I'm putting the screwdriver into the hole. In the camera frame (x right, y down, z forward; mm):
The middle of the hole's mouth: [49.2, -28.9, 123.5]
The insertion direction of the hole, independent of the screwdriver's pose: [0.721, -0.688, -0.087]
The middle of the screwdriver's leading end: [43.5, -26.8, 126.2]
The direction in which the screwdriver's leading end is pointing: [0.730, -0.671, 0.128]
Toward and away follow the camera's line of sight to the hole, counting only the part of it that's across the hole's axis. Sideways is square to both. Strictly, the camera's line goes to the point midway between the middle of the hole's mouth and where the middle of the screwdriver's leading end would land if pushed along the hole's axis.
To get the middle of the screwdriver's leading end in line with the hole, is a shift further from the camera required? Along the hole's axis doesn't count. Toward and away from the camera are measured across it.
No
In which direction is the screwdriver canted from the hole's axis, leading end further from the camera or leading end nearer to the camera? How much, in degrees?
Further, 12°
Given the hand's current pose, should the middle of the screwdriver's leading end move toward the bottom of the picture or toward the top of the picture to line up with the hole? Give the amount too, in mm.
Down, 2.6 mm
